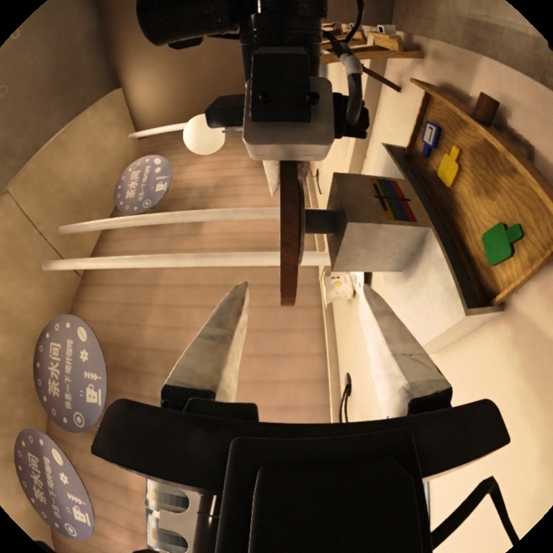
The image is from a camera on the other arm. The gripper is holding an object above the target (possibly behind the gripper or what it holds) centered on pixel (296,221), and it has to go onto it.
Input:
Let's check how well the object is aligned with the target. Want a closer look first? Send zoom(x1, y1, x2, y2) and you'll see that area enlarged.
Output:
zoom(120, 120, 390, 390)
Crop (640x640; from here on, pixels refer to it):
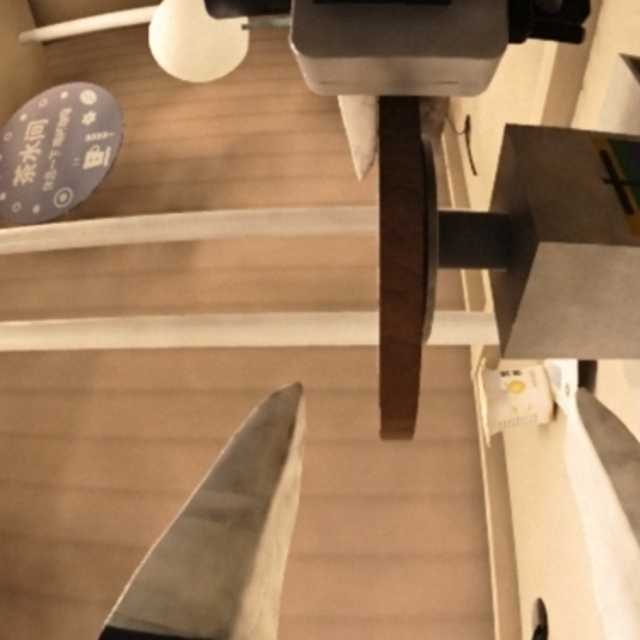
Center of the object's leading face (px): (409,248)
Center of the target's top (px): (417,239)
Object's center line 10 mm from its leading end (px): (381,248)
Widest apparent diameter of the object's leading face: 384 px
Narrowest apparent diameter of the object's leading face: 23 px
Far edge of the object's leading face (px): (401,247)
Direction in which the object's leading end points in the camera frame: [1.00, 0.00, -0.01]
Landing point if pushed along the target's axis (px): (419,248)
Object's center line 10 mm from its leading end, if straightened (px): (381,248)

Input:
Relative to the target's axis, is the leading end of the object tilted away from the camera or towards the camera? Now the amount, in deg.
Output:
Towards, 1°

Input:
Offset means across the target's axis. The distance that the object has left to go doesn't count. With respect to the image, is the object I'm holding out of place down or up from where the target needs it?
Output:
down

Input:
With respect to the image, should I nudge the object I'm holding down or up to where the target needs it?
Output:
up
